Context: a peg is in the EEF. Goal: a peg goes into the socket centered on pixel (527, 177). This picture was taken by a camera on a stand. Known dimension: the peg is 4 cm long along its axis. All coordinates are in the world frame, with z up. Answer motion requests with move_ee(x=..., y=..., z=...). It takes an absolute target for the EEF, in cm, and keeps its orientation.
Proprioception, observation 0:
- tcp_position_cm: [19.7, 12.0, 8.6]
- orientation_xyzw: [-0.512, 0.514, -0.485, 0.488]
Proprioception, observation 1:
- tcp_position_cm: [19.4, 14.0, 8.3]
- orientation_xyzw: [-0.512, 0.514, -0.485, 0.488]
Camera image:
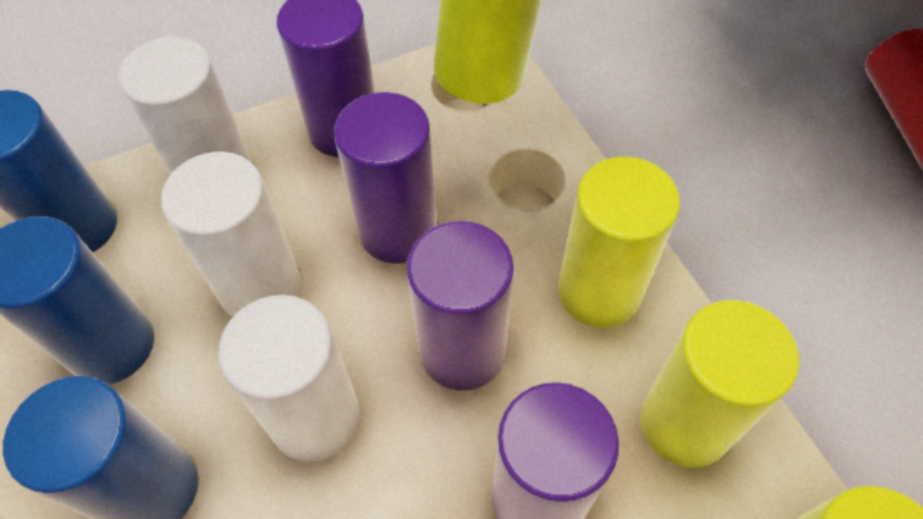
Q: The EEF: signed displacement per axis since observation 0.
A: [-0.3, 2.0, -0.3]
